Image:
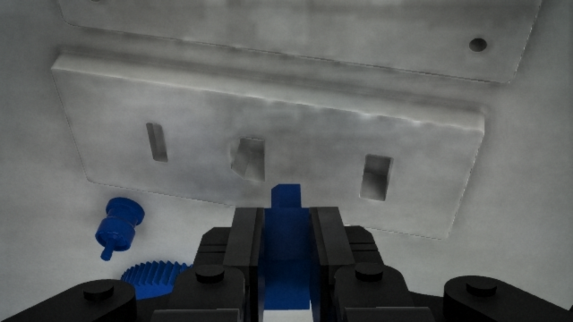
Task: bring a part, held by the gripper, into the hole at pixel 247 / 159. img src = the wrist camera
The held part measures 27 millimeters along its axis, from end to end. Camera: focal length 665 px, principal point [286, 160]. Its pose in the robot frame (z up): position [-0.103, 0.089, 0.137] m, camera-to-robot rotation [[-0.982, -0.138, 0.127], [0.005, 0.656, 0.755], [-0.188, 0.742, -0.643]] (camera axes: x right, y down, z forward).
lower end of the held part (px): [285, 204]
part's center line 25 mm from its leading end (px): [287, 280]
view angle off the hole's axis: 51°
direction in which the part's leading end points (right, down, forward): [-0.02, -0.70, 0.72]
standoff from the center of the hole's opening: 14.4 mm
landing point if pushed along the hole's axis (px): [294, 165]
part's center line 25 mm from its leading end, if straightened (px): [266, 283]
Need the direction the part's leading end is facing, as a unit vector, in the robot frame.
[0.21, 0.08, -0.98]
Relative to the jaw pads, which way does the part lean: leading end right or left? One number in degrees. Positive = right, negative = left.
0
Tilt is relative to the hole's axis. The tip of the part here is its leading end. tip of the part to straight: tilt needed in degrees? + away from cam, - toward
-7°
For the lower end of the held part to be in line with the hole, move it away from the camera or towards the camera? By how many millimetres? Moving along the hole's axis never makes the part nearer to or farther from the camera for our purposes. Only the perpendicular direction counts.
away, 3.0 mm
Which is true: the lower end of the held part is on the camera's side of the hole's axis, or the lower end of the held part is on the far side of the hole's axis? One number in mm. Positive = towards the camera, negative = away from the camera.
3.0
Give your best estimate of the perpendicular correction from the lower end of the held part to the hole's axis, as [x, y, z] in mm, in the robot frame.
[13.9, 0.3, 0.0]
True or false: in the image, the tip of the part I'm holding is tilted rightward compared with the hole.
False
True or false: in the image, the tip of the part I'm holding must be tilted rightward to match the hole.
True
